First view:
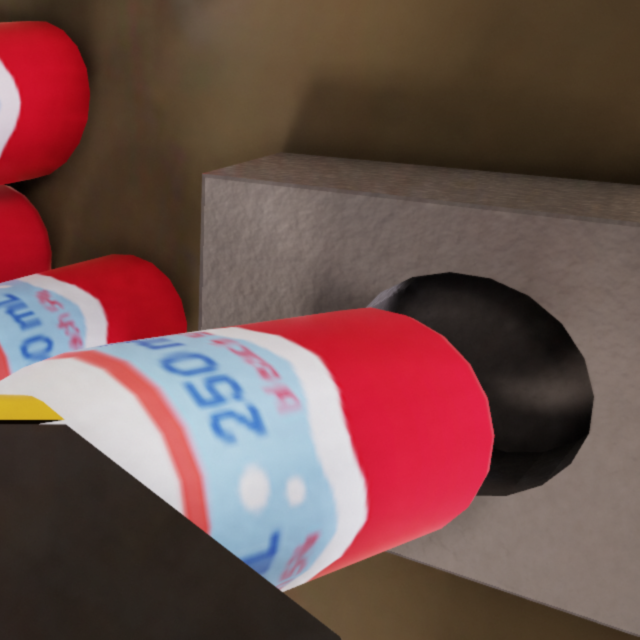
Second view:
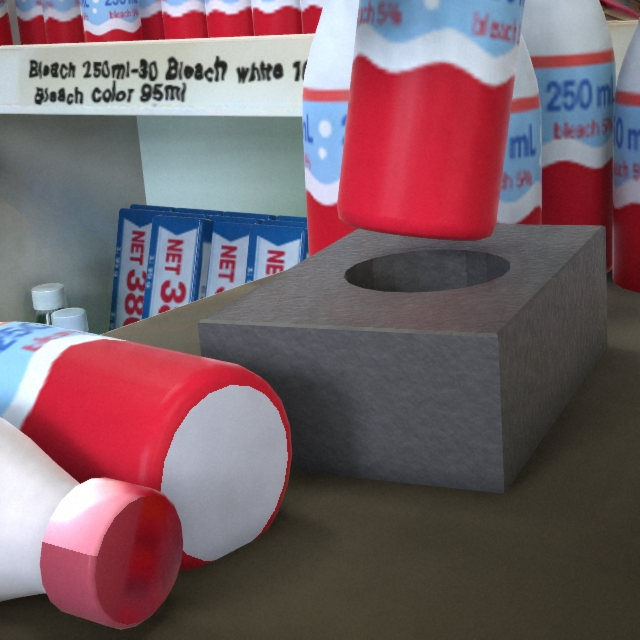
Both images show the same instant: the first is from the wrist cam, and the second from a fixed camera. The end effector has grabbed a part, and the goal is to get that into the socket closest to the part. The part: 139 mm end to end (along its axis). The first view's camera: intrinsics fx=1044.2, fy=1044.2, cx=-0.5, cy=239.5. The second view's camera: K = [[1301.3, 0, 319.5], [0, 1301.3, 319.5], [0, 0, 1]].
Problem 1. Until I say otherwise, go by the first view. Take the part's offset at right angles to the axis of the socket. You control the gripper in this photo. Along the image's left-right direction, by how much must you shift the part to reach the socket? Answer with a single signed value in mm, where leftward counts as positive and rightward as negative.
-10 mm
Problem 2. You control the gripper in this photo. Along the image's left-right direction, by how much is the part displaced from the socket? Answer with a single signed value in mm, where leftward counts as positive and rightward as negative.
+10 mm
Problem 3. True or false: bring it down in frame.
False
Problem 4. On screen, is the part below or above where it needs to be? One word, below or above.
below
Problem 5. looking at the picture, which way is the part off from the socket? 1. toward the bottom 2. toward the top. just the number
1
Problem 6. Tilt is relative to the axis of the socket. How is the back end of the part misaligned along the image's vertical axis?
Tilted up
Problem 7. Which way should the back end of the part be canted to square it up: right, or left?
It should be canted right.
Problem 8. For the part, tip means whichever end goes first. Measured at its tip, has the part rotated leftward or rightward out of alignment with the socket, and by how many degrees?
Rightward, 11°
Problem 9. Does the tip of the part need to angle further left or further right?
Further left
